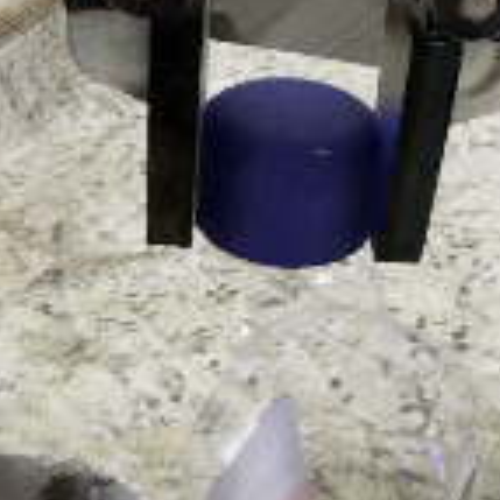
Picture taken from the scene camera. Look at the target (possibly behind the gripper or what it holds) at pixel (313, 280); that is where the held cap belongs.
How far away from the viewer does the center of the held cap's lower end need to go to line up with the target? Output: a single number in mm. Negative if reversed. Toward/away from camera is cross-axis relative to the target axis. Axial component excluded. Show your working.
Leading end at [283, 213], target at [313, 280]
Gap along the axis ≈ 13.9 mm
Pushed straight on, it lands at [293, 272]
Its miss has a component of 11.4 px away from the viewer
Scale that way ≈ 3.86 px/mm
Offset = 11.4 / 3.86 = 3.0 mm
Final answer: -3.0
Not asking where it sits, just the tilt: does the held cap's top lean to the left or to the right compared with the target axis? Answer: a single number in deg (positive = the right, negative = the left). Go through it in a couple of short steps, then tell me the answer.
Leading end at [283, 213]
20 mm back along its center line: [292, 108]
If it were straight, that would be at [265, 115]
The difference has a component of 28.2 px to the right
At about 6.36 px/mm, that's 28.2 / 6.36 = 4.4 mm
Its top leans asin(4.4 / 20) = 13° that way, so its leading end points to the left
Final answer: 13
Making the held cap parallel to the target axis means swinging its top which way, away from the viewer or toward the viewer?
Toward
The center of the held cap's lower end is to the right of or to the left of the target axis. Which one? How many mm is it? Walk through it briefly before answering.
Leading end at [283, 213], target at [313, 280]
Gap along the axis ≈ 13.9 mm
Pushed straight on, it lands at [293, 272]
Its miss has a component of 19.1 px to the left
Scale that way ≈ 5.53 px/mm
Offset = 19.1 / 5.53 = 3.5 mm
Final answer: 3.5 mm left
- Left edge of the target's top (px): [243, 291]
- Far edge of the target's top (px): [306, 233]
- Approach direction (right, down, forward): [0.27, 0.77, 0.58]
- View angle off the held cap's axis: 56°
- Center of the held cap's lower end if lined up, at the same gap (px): [305, 221]
